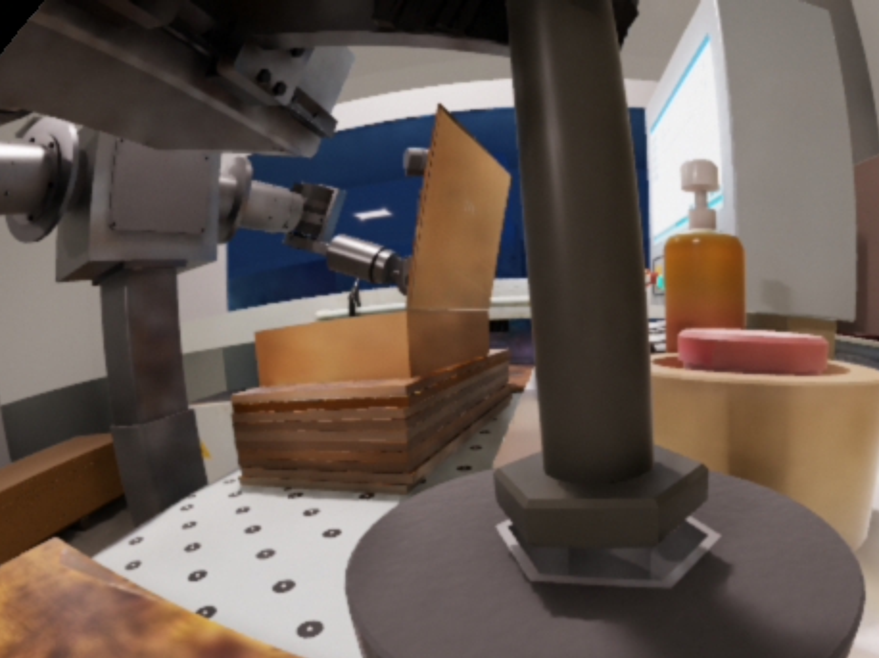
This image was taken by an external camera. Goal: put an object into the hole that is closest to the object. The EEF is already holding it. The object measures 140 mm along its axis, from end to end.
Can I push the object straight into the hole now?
Not yet. Tilt the object's top 3.2° right, pivoting on its lower end. Move the object 1.2 mm right and 4.8 mm away from the camera. Then guide it straight in.
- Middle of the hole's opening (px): [607, 531]
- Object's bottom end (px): [600, 507]
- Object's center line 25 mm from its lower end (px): [592, 347]
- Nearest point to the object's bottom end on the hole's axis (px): [608, 496]
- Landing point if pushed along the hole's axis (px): [599, 544]
